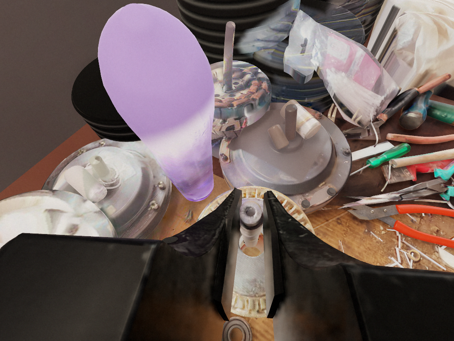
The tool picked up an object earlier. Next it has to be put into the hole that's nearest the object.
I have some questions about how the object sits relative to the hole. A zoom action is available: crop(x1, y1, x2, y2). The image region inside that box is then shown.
crop(210, 190, 310, 290)
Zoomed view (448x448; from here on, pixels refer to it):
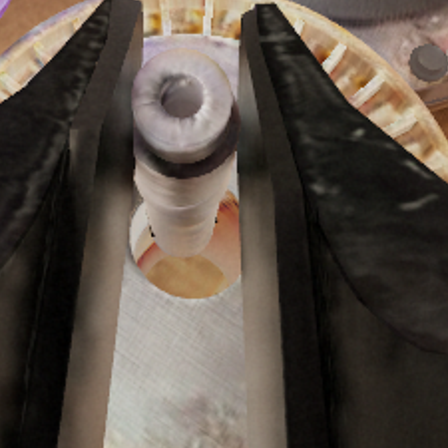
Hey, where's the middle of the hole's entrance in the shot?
(190, 234)
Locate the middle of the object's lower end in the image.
(181, 225)
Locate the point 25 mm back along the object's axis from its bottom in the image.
(181, 208)
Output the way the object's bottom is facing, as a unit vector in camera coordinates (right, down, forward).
[0.10, 0.41, 0.91]
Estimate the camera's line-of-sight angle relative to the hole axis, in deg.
12 degrees
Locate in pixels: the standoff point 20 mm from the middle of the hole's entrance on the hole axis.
(191, 213)
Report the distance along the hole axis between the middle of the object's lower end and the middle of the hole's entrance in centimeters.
Hard to tell when looking along the axis: about 0.00 to 1.60 cm. A side view would settle it.
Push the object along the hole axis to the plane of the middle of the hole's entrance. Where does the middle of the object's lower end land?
(181, 226)
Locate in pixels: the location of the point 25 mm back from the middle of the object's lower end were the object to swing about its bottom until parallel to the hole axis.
(182, 196)
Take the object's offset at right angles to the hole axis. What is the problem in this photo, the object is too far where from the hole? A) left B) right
A
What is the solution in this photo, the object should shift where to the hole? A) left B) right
B
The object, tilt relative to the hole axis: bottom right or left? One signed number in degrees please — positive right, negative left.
1
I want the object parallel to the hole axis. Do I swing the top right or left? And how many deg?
right, 1 degree
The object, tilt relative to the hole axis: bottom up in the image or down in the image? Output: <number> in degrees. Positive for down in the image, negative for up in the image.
-6
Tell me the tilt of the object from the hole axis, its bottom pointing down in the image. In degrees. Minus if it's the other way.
-6
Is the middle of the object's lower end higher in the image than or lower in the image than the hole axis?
higher
